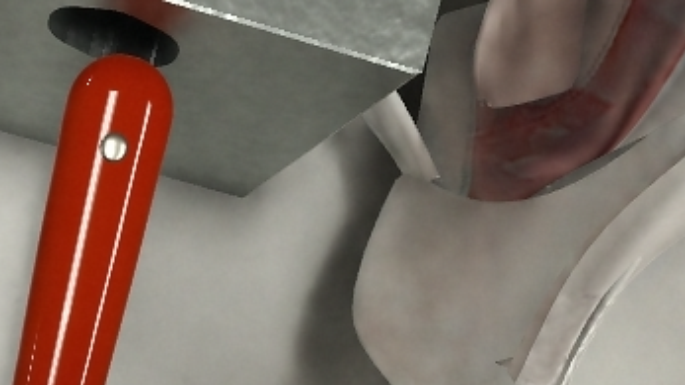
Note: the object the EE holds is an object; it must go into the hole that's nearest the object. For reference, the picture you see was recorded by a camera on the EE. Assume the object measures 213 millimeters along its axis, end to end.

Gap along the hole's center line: 3 mm
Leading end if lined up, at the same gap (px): (109,52)
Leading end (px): (131,57)
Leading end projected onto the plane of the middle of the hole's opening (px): (134,43)
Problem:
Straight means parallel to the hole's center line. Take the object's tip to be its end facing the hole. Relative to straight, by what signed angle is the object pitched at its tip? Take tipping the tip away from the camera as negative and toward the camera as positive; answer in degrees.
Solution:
+5°
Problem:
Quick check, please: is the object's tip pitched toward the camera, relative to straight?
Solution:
Yes
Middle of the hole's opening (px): (113,38)
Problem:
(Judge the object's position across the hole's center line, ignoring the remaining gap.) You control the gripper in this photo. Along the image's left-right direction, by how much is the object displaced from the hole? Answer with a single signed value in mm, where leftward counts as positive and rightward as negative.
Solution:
-4 mm
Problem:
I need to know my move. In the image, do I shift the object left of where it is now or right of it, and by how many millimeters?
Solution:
Left of it, 4 mm
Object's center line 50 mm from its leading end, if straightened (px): (60,339)
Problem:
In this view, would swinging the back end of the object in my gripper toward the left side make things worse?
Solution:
No
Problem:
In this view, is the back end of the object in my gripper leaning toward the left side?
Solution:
No
